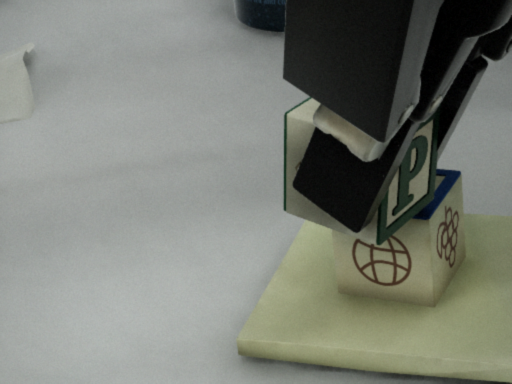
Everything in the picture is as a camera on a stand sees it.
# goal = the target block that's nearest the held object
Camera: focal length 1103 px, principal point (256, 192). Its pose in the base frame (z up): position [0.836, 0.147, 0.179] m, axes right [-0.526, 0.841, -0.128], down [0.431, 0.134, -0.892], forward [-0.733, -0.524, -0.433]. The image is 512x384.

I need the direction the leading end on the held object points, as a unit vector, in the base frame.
[0.00, -0.14, -0.99]
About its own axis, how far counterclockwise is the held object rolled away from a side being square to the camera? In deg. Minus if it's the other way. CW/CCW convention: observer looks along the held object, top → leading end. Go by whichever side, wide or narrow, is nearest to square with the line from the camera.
-30
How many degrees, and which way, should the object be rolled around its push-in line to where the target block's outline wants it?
10° counterclockwise.
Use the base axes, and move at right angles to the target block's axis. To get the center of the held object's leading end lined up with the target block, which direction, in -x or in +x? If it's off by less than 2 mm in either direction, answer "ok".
-x
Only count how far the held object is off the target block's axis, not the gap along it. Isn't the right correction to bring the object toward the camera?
No
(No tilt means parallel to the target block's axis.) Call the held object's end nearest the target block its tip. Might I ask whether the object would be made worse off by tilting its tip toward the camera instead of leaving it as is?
No
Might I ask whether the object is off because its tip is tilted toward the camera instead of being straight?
No
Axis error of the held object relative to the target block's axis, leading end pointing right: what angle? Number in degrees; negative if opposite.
-7
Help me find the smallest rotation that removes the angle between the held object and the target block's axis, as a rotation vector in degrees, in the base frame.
[8, 0, 0]
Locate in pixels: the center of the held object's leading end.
(359, 205)
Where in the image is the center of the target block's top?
(395, 188)
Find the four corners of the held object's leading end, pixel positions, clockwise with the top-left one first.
(283, 212), (342, 168), (434, 199), (378, 247)
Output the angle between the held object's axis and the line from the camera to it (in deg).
59°
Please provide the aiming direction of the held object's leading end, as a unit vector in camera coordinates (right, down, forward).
[0.01, 0.86, 0.50]
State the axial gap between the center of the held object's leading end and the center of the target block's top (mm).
4.3 mm
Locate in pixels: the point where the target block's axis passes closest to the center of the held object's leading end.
(394, 174)
